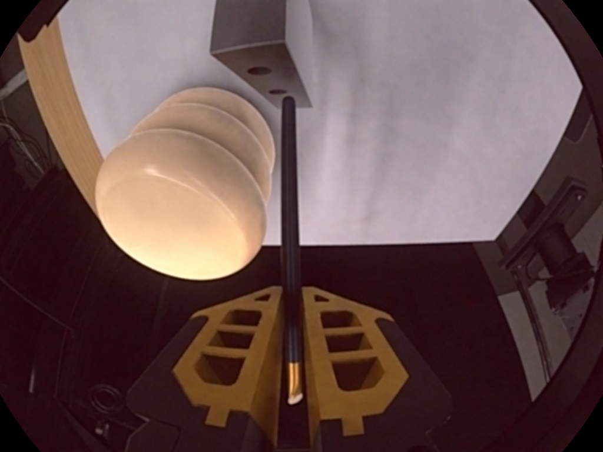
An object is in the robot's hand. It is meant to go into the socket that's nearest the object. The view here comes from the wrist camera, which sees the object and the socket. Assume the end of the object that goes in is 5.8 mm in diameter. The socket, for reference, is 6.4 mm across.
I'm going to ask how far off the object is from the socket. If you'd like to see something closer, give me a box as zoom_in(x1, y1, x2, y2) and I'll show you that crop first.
zoom_in(220, 60, 340, 180)
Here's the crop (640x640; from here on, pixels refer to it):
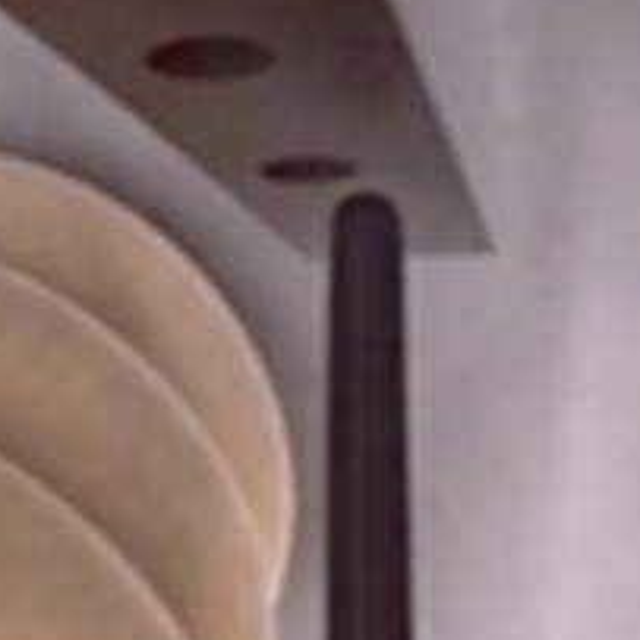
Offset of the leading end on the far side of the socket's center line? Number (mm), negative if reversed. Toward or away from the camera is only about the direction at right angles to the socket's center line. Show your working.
Leading end at [366, 192], socket at [308, 170]
Gap along the axis ≈ 3.4 mm
Pushed straight in, it lands at [366, 140]
Its miss has a component of 29.4 px towards the camera
Scale that way ≈ 4.51 px/mm
Offset = 29.4 / 4.51 = 6.5 mm
Answer: -6.5
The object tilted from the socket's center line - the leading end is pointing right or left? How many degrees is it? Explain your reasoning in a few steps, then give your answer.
Leading end at [366, 192]
20 mm back along its center line: [368, 519]
If it were straight, that would be at [366, 519]
The difference has a component of 2.1 px right
At about 16.96 px/mm, that's 2.1 / 16.96 = 0.1 mm
Its back end leans asin(0.1 / 20) = 0° that way
Answer: 0°
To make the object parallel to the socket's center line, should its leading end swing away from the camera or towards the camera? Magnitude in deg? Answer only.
3° away
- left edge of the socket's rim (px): [257, 171]
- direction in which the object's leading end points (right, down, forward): [0.00, -0.95, -0.32]
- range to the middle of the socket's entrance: 8.6 cm
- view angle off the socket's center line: 74°
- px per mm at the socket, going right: 15.7
